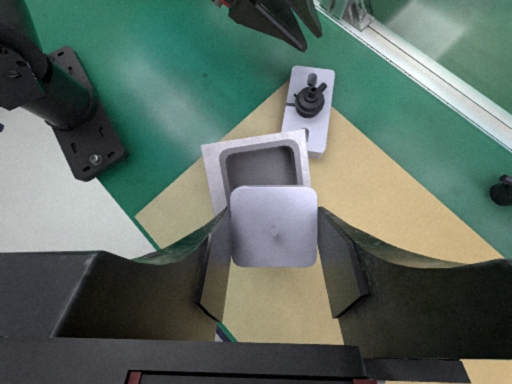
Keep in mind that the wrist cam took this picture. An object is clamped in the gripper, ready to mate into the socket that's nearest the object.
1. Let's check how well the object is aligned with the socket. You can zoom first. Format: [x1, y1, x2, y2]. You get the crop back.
[160, 100, 370, 310]
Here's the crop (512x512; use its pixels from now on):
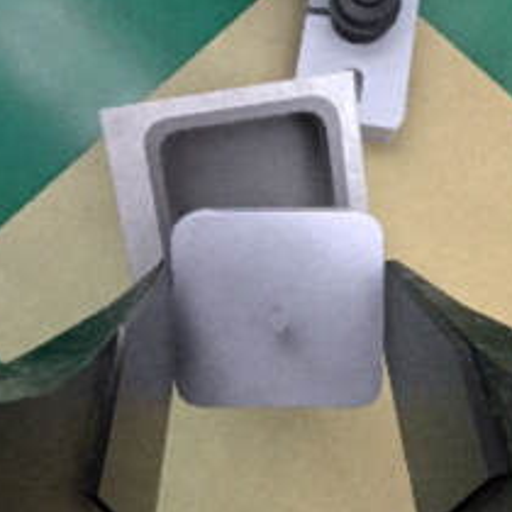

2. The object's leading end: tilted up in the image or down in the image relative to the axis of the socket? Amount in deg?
Down, 6 deg

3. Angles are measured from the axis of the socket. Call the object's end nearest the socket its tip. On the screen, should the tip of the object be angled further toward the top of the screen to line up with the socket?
Yes

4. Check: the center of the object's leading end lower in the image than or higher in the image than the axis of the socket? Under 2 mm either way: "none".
Lower

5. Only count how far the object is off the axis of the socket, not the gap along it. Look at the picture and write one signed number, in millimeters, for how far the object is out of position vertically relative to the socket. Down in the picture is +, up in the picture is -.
+25.2 mm

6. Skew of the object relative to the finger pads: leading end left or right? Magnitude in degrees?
0 deg

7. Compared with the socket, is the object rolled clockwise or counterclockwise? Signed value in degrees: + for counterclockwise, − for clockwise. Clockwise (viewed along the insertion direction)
-8

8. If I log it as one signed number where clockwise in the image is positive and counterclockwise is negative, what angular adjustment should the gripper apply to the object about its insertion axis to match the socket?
-8°

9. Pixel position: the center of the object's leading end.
[274, 294]

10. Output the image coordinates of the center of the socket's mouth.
[251, 199]

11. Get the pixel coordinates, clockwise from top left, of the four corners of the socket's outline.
[155, 133], [324, 107], [342, 262], [182, 286]

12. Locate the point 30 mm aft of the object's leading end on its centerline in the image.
[278, 320]

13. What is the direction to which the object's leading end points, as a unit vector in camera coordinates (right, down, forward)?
[0.04, -0.08, 1.00]

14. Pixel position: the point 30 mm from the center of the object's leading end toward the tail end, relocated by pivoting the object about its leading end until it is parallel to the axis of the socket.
[283, 333]

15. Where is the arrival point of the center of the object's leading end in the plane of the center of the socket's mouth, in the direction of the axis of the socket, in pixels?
[269, 271]

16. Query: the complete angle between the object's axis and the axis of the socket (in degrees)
6 deg
